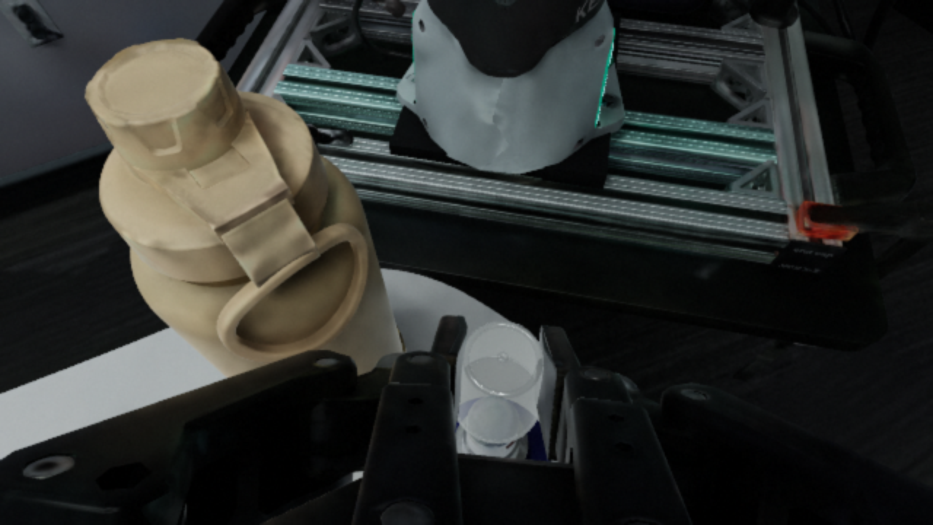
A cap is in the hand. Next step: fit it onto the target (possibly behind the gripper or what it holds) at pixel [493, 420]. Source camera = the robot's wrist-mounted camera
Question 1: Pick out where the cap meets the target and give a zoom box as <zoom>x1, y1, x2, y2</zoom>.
<zoom>430, 340, 600, 510</zoom>
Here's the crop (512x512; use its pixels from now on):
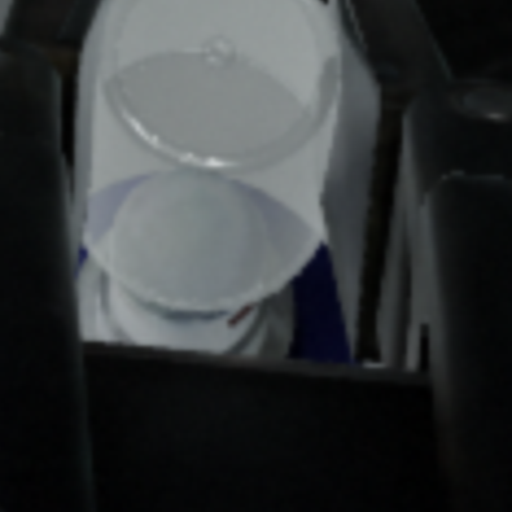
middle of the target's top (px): (189, 243)
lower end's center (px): (198, 174)
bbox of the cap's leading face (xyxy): [63, 47, 333, 313]
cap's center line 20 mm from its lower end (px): (210, 106)
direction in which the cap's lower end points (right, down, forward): [-0.01, 0.52, 0.85]
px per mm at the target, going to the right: 9.1
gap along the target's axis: 18.3 mm
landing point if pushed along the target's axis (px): (192, 226)
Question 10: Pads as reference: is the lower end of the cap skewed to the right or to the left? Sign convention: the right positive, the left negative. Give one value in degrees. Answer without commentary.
-0.2
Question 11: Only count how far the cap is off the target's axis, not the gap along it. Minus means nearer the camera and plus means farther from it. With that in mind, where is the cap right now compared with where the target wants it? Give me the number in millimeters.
+1.9 mm
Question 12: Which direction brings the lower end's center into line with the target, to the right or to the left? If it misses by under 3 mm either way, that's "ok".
ok
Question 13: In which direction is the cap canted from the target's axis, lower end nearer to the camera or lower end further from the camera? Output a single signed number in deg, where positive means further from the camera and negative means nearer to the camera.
-0.1
